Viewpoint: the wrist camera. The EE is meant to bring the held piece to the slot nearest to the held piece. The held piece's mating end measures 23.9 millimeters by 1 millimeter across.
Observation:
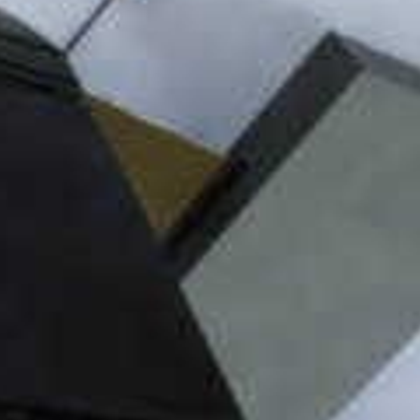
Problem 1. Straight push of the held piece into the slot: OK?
No. Tilt the held piece's back end 6° toward the bottom of the picture and 12° to the near side, pivoting on its leading end. Then slide it straight in.
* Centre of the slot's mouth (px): (194, 221)
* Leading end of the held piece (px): (180, 213)
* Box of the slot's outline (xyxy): [142, 154, 249, 285]
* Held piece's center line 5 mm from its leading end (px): (150, 198)
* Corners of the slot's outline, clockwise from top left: (242, 154), (249, 165), (148, 285), (142, 273)
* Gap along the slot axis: 3 mm
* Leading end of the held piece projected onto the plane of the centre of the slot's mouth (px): (194, 218)
